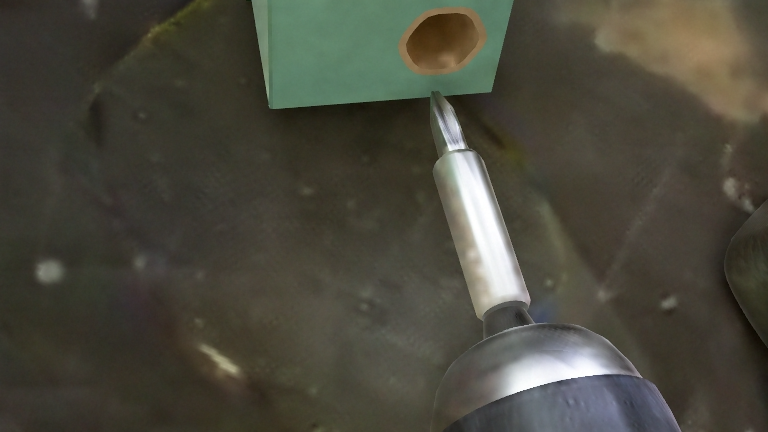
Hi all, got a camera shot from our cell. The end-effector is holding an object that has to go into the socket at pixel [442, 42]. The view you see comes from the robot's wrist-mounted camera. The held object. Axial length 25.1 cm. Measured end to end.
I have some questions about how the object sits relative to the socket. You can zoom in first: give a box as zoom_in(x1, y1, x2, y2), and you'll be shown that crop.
zoom_in(330, 0, 560, 230)
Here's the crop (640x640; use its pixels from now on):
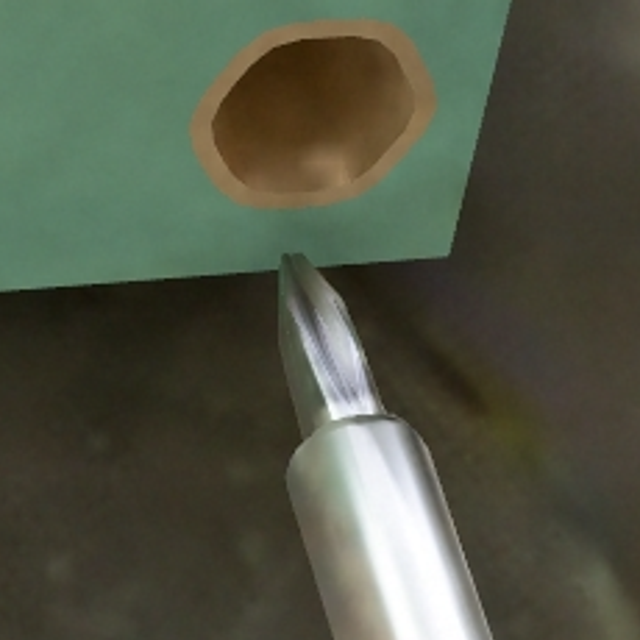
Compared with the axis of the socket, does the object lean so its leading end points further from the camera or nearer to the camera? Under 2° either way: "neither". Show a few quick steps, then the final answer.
Leading end at [288, 255]
30 mm back along its center line: [403, 601]
If it were straight, that would be at [394, 588]
The difference has a component of 15.4 px further from the camera
At about 9.1 px/mm, that's 15.4 / 9.1 = 1.7 mm
Its rear end leans asin(1.7 / 30) = 3° that way, so its leading end points nearer to the camera
Answer: Nearer
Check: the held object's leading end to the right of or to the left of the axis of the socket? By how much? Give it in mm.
4.6 mm left
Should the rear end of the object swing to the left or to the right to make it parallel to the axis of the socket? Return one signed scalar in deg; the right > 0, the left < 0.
-1
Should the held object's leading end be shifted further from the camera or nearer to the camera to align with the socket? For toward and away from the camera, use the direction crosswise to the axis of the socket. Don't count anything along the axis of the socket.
Nearer
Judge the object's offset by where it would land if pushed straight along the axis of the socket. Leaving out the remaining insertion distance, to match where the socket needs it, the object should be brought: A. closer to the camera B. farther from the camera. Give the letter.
A
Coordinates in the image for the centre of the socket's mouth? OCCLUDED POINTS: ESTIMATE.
[313, 117]
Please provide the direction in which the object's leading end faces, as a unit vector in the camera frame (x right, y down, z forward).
[-0.21, -0.81, 0.55]
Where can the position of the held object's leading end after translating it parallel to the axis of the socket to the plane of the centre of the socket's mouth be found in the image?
[281, 232]
